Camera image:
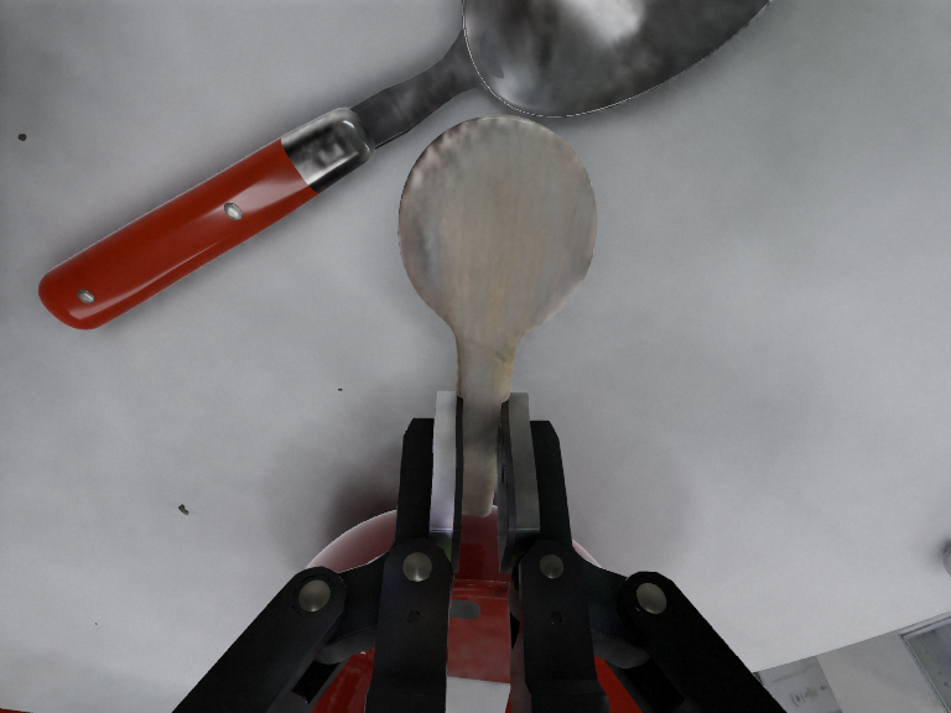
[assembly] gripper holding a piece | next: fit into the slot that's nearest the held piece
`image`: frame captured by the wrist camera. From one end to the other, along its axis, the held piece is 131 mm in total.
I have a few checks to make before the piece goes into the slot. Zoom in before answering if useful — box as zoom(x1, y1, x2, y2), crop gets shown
zoom(220, 320, 600, 700)
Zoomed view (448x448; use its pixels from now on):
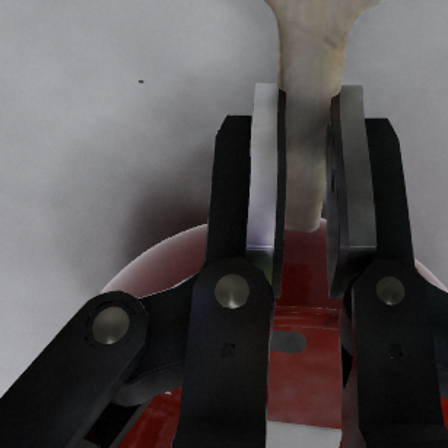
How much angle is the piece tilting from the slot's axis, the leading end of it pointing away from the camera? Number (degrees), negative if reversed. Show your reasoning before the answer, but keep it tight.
Leading end at [294, 223]
50 mm back along its center line: [304, 122]
If it were straight, that would be at [307, 84]
The difference has a component of 33.5 px nearer to the camera
At about 3.08 px/mm, that's 33.5 / 3.08 = 10.9 mm
Its back end leans asin(10.9 / 50) = 13° that way, so its leading end points further from the camera
Answer: 13
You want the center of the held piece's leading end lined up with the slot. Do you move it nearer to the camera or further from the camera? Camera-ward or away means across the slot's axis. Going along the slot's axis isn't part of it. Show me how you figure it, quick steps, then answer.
Leading end at [294, 223], slot at [281, 341]
Gap along the axis ≈ 44.9 mm
Pushed straight in, it lands at [285, 312]
Its miss has a component of 28.4 px further from the camera
Scale that way ≈ 3.08 px/mm
Offset = 28.4 / 3.08 = 9.2 mm
Answer: Nearer
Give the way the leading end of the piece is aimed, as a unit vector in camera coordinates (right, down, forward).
[-0.05, 0.64, 0.77]
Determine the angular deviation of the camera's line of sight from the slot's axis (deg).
28°
